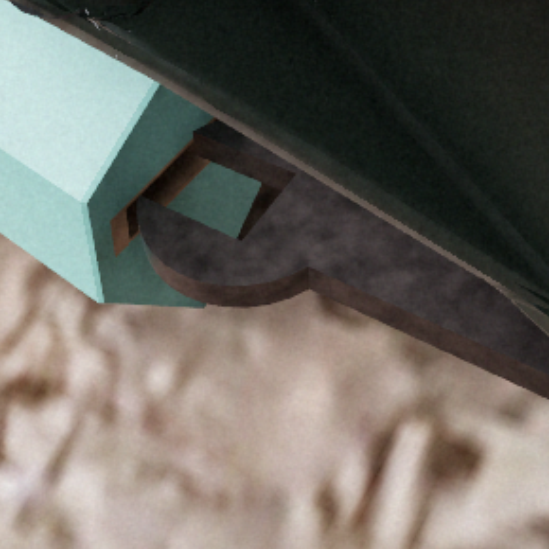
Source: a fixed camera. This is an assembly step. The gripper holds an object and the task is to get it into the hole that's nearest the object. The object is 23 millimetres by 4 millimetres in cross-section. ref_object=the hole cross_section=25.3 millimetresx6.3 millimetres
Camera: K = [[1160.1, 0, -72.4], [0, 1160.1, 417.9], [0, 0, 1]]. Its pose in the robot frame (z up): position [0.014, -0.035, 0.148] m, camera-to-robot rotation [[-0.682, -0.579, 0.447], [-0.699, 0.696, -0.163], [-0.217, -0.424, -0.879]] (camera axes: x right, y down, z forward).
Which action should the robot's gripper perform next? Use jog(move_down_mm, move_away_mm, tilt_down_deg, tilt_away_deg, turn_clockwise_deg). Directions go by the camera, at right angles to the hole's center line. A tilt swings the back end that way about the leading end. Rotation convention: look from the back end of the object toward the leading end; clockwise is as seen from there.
jog(-4.0, 5.7, 7, 3, 0)
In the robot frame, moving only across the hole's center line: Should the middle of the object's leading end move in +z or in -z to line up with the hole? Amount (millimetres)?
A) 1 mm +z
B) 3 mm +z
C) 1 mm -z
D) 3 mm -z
D
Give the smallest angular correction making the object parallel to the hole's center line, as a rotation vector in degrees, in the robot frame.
[0, -7, -5]
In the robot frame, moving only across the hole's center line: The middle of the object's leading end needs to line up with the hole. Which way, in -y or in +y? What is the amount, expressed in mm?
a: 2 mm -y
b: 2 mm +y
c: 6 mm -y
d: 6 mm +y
c
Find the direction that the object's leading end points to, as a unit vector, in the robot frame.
[0.99, 0.08, -0.11]
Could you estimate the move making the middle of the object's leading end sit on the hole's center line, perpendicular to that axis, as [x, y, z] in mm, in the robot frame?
[0.0, -6.3, -3.0]
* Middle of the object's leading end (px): (168, 174)
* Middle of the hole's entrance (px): (200, 151)
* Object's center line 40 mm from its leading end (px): (515, 325)
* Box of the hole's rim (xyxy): [125, 61, 272, 239]
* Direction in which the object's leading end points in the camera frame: [-0.71, -0.47, 0.53]
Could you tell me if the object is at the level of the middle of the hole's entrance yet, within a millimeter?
Yes
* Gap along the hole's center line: 1 mm
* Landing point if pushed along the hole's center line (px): (163, 171)
